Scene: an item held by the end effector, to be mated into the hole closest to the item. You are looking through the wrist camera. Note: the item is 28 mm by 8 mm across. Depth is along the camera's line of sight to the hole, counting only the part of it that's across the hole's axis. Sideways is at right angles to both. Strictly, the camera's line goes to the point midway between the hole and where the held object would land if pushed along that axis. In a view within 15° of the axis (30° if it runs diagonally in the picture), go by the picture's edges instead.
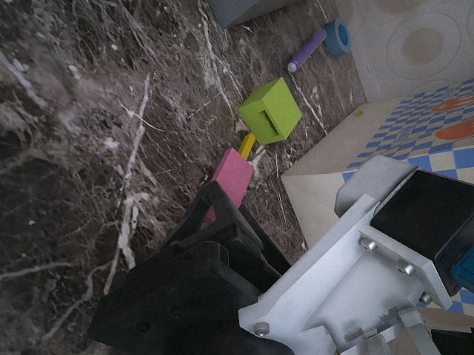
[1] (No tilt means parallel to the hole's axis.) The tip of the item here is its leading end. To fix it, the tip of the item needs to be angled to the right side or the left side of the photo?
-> It needs to be angled to the right side.
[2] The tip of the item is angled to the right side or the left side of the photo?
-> It is angled to the left side.
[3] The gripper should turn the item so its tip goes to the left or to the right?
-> So the tip goes to the right.
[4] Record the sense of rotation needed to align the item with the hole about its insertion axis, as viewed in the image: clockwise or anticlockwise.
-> clockwise
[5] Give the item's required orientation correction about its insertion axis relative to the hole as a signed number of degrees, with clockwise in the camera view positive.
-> 6°
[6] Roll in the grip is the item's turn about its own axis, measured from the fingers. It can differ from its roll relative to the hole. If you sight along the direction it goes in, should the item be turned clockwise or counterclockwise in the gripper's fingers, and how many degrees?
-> Clockwise, 6 degrees
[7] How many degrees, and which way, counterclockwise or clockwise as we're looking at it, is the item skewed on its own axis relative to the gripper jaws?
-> 6 degrees counterclockwise
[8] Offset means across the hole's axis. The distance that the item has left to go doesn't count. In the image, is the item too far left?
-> Yes
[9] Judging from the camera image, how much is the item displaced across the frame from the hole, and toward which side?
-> 6.0 mm toward the left
